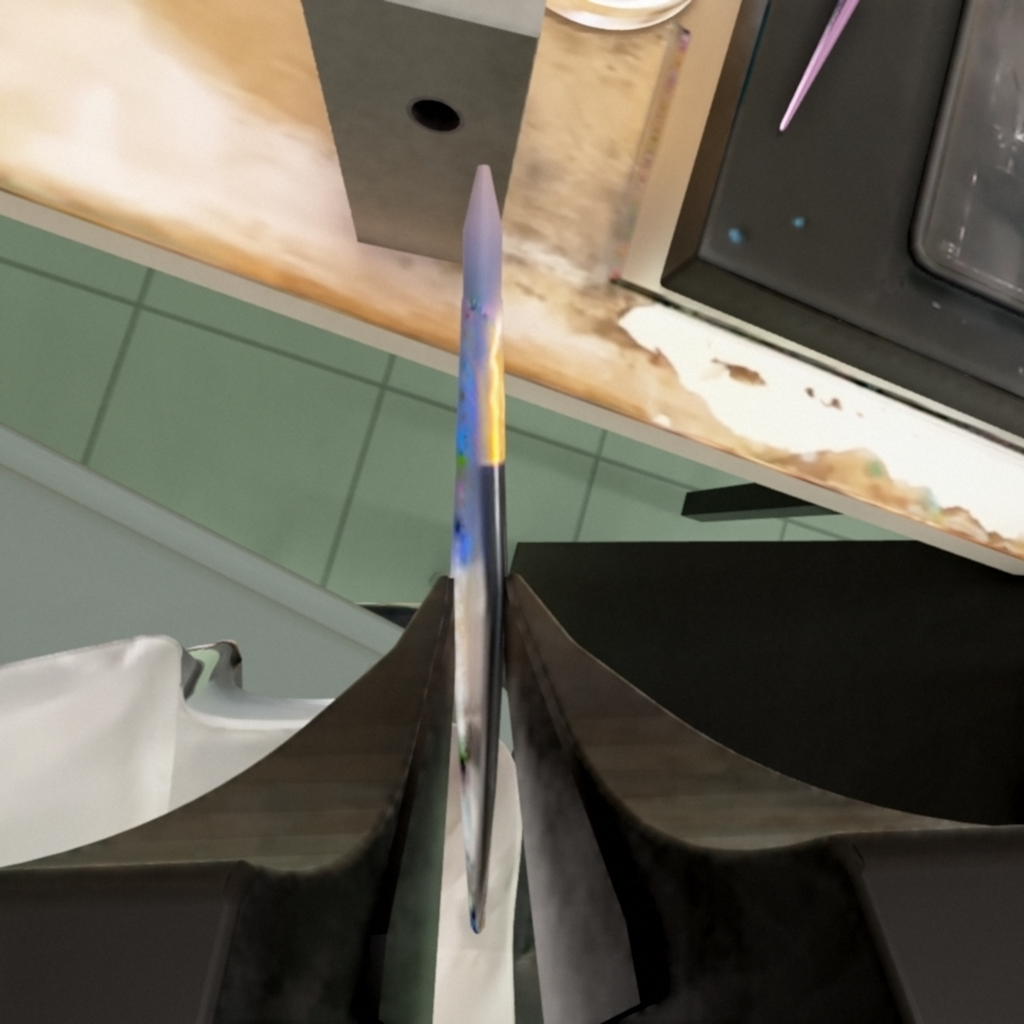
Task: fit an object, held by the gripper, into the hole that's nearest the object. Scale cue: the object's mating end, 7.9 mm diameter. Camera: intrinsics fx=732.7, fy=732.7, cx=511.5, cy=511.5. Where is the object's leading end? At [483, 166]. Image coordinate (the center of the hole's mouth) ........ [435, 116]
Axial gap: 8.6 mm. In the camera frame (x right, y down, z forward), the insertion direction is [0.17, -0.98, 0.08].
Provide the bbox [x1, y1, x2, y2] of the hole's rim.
[411, 99, 459, 131]
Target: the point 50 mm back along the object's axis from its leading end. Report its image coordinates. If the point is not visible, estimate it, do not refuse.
[480, 462]
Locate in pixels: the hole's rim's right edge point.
[460, 122]
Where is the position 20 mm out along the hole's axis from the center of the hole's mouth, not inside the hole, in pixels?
[414, 226]
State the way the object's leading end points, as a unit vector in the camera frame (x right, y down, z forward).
[0.02, -0.98, -0.18]
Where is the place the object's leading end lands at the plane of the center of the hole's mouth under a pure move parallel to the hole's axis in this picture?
[492, 118]
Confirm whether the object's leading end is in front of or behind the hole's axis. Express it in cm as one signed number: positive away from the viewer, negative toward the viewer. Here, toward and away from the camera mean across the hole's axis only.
-0.4
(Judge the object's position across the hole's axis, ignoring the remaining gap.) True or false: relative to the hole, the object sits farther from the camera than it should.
False
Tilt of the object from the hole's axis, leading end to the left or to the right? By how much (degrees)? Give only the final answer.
Left, 11 deg
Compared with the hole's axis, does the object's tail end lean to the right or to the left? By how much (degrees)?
Right, 11 deg
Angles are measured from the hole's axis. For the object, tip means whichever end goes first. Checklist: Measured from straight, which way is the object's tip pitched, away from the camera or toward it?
The tip is pitched 13° toward the camera.
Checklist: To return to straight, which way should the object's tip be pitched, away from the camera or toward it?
The tip should be pitched 13° away from the camera.
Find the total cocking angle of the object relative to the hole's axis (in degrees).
17 deg
